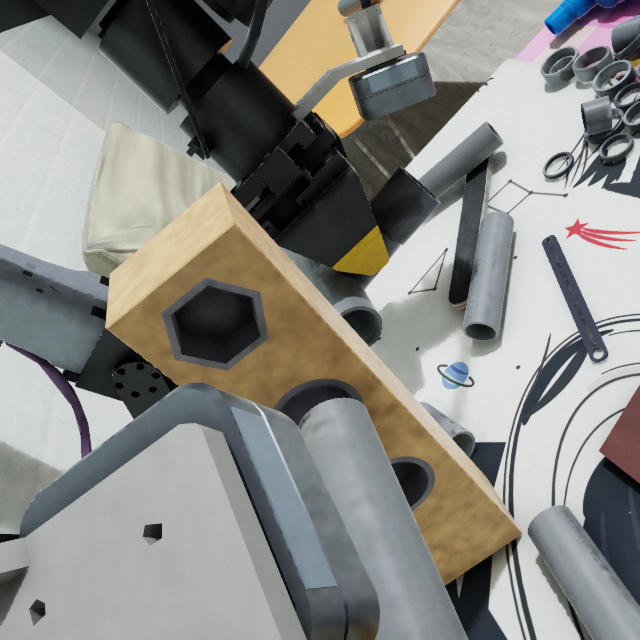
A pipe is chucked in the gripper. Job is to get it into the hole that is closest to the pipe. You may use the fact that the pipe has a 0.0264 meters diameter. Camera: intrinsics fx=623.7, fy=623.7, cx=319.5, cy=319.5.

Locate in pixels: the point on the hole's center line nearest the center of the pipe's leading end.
(322, 432)
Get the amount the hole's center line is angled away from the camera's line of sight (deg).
42
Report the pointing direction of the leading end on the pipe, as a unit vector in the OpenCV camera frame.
[-0.27, -0.62, 0.73]
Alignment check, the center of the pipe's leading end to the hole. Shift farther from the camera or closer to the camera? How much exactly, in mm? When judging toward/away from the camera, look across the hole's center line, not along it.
2.6 mm farther
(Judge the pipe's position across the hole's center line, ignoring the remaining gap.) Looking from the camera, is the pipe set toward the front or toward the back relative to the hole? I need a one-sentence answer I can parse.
It is set toward the front.
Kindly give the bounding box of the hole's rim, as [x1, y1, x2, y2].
[277, 385, 356, 449]
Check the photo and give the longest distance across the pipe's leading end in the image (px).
73
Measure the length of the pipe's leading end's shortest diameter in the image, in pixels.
45
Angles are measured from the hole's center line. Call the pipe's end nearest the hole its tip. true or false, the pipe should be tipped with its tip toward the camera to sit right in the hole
false
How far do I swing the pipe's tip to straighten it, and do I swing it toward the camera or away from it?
9°, away from the camera
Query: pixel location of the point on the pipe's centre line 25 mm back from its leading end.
(354, 479)
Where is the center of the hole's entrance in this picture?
(317, 418)
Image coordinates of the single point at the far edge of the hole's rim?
(328, 445)
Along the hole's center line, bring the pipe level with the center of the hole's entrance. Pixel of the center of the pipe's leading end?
(327, 408)
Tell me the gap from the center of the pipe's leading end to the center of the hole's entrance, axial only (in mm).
8.2
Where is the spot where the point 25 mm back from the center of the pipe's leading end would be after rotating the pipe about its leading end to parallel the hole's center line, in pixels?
(352, 472)
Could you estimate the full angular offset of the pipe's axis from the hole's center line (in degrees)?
9
